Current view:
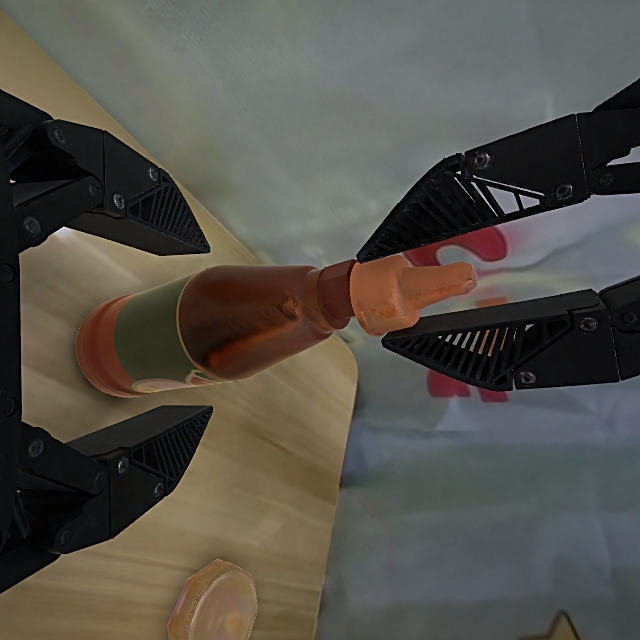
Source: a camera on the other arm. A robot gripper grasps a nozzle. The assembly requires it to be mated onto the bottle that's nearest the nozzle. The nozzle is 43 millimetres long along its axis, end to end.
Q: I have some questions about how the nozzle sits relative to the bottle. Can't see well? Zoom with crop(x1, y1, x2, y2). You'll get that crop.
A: crop(320, 230, 530, 440)
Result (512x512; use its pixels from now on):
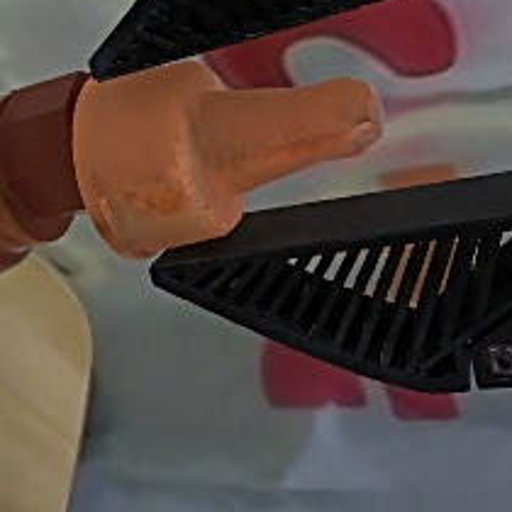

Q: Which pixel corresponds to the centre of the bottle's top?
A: (103, 139)

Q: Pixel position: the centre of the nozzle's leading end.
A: (119, 167)

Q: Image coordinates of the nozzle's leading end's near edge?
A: (75, 179)

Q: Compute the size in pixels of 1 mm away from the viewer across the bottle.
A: 2.7

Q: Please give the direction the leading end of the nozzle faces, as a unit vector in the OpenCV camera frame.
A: [-0.82, 0.16, 0.55]

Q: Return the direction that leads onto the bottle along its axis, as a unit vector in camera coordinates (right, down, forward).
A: [-0.80, 0.17, 0.57]

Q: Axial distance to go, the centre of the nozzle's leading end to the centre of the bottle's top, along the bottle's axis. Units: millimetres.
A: 2.8 mm

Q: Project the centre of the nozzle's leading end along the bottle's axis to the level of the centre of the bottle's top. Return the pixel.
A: (104, 170)

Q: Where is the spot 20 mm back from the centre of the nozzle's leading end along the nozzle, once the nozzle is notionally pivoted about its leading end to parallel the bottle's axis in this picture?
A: (230, 141)

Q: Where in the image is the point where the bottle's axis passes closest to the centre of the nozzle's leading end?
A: (117, 135)

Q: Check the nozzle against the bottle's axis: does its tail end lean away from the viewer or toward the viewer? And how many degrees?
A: 1 degree away

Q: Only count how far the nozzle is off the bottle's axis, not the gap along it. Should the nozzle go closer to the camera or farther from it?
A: Farther

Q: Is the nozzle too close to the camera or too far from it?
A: Too close
